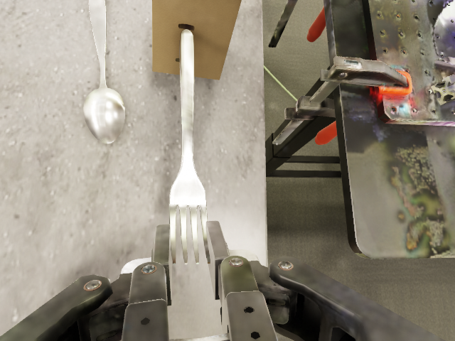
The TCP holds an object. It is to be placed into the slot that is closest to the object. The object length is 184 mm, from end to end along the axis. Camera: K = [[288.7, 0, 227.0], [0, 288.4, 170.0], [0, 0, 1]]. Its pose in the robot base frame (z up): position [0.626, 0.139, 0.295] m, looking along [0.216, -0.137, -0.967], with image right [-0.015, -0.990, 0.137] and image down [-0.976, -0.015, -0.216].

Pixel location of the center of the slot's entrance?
[186, 26]
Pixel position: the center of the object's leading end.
[186, 30]
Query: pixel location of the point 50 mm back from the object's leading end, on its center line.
[187, 76]
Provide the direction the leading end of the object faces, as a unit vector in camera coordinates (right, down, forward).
[-0.07, -0.89, 0.46]
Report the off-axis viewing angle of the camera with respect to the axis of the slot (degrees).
36.8 deg
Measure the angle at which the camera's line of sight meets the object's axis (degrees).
36.8 deg
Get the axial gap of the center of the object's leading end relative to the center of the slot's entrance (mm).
2 mm
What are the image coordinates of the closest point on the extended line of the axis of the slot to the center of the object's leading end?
[186, 28]
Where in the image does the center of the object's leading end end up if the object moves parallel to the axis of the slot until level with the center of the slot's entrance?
[186, 28]
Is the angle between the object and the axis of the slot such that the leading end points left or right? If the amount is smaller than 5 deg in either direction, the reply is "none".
none
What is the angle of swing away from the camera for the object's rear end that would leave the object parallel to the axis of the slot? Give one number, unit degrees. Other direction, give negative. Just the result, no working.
0.5
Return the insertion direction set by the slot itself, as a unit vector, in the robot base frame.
[0.97, 0.00, -0.25]
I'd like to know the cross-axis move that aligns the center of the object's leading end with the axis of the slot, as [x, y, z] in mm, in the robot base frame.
[0.4, 0.2, 1.5]
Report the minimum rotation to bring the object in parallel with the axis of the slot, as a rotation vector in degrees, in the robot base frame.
[0, 0, -1]
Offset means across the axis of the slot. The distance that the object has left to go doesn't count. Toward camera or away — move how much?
2 mm toward the camera.
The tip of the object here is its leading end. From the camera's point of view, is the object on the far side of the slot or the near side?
The far side
